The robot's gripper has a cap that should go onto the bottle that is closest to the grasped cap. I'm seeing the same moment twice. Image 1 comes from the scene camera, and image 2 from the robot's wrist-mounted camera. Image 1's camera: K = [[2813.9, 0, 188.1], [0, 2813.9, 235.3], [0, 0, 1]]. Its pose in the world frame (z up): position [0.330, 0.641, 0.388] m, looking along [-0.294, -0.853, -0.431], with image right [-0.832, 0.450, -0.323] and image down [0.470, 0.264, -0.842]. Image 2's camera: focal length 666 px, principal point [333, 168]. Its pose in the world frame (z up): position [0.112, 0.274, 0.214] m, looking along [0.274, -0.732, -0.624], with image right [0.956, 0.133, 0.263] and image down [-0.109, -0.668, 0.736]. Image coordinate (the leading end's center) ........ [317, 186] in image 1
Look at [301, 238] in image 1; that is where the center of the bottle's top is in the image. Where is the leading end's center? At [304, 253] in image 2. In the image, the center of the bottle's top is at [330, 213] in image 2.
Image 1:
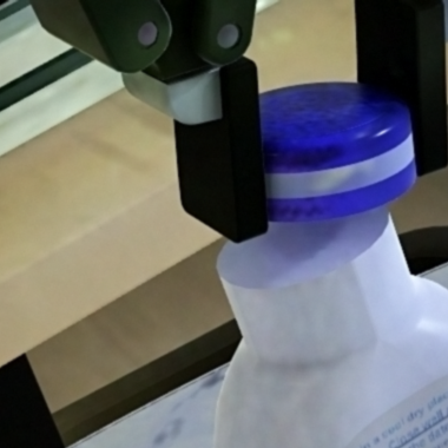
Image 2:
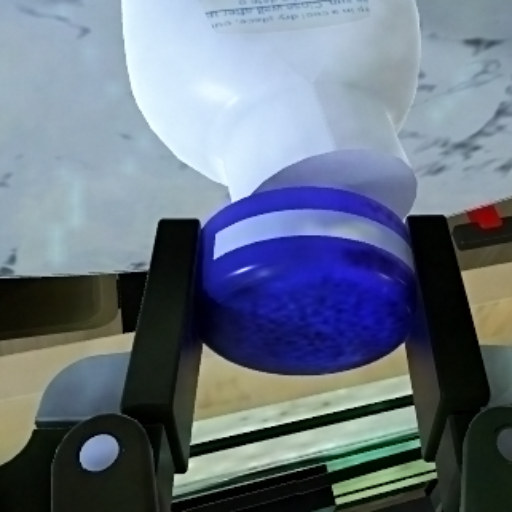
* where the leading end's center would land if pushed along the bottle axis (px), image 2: [294, 219]
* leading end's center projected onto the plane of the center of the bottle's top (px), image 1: [329, 221]
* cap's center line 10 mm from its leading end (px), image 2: [305, 300]
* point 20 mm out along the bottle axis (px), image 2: [359, 300]
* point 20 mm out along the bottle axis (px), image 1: [270, 153]
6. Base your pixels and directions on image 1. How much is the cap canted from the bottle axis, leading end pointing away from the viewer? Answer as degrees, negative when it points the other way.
-5
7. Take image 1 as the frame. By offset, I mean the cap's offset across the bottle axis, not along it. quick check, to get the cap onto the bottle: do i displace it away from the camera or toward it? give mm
toward the camera, 3 mm
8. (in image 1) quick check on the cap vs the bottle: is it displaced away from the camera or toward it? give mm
away from the camera, 3 mm
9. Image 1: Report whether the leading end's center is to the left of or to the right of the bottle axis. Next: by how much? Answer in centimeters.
0.6 cm right
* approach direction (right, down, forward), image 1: [0.32, 0.84, 0.43]
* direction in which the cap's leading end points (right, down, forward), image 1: [0.13, 0.93, 0.36]
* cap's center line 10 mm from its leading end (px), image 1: [311, 139]
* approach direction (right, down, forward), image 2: [-0.26, -0.74, 0.62]
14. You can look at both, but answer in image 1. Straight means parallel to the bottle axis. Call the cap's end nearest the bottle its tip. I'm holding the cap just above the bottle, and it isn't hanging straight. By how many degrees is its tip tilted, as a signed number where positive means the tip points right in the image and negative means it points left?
-12°
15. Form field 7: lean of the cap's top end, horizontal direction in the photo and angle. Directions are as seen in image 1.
Right, 12°
